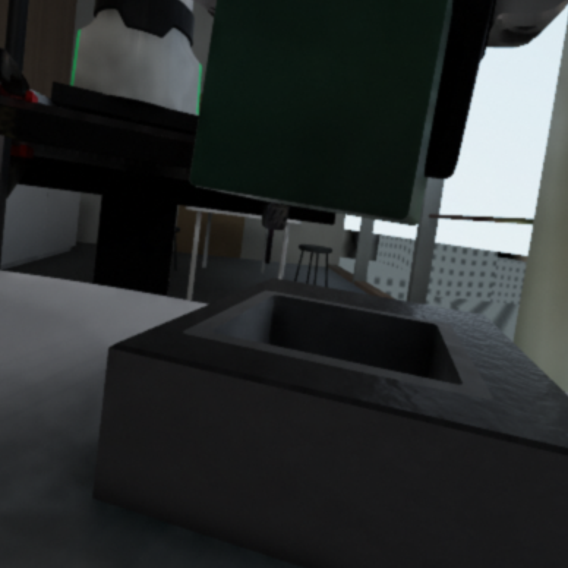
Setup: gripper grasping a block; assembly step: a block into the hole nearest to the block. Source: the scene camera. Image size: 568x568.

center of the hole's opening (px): (343, 327)
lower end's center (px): (316, 208)
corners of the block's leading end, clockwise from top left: (185, 184), (406, 221), (418, 227), (266, 201)
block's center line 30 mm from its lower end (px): (344, 51)
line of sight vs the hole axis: 74°
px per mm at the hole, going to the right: 4.7
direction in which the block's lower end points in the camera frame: [-0.17, 0.98, 0.06]
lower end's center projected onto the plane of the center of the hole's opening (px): (300, 329)
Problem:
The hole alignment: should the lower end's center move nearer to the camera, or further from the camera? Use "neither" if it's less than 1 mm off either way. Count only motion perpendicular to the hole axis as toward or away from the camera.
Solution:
further
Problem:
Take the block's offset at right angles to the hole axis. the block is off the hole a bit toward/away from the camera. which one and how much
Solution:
toward, 5.9 mm
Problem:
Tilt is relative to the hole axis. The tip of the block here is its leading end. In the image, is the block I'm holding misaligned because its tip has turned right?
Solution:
No
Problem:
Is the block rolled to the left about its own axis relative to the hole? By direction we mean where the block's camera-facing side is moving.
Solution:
yes
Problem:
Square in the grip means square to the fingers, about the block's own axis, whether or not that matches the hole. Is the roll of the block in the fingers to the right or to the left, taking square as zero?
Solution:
left
